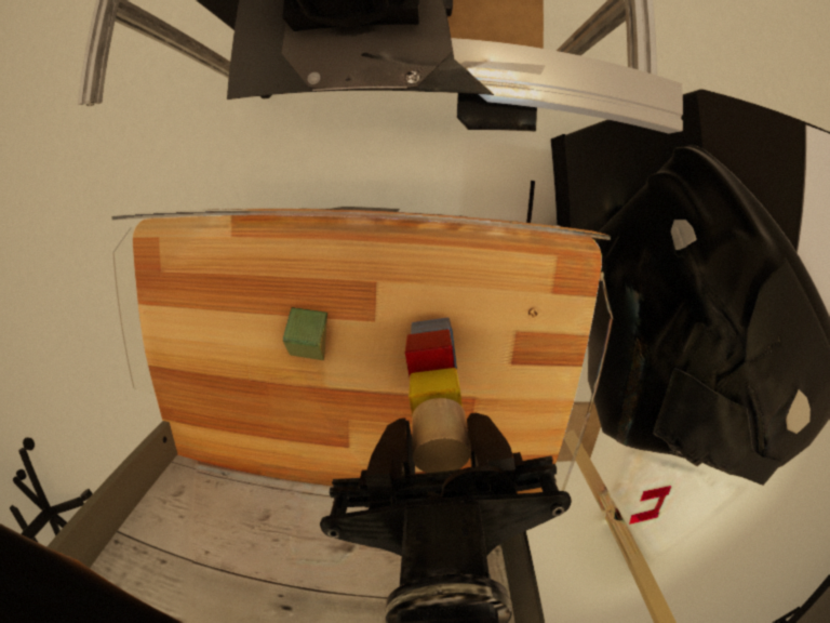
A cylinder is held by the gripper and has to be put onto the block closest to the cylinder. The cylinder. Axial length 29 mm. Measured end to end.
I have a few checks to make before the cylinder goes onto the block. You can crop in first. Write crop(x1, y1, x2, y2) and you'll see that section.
crop(380, 340, 500, 460)
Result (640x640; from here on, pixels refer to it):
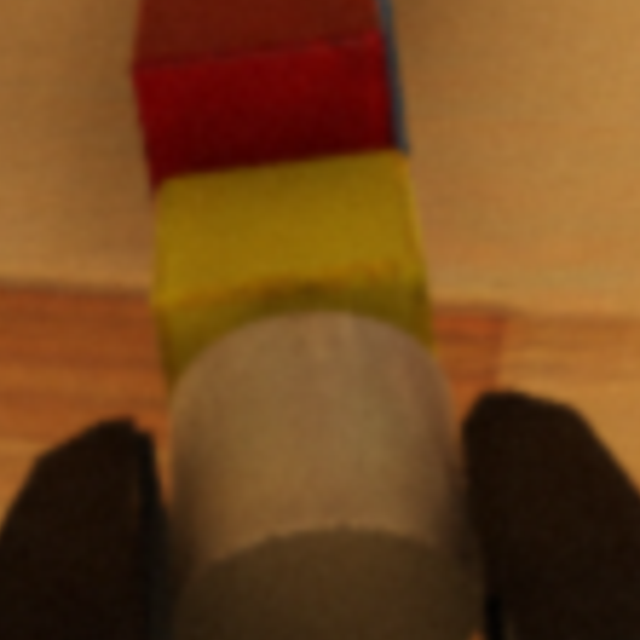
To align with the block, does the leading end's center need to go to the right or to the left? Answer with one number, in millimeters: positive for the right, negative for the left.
0
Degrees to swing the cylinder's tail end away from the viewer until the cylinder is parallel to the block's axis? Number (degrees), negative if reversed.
-13
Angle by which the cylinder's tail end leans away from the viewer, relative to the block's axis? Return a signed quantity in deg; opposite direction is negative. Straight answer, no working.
13
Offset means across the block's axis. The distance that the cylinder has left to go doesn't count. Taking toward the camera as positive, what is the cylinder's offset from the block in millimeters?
3 mm
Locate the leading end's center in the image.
(311, 412)
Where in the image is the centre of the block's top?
(305, 400)
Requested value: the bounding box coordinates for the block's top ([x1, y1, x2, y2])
[150, 263, 453, 526]
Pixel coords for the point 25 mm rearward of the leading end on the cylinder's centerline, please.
(324, 596)
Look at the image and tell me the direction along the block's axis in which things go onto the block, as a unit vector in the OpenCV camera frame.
[0.01, -0.29, 0.96]
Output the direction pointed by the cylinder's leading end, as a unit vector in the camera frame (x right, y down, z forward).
[0.00, -0.49, 0.87]
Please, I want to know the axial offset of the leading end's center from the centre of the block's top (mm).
7 mm
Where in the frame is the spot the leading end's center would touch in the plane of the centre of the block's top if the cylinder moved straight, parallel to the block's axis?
(308, 377)
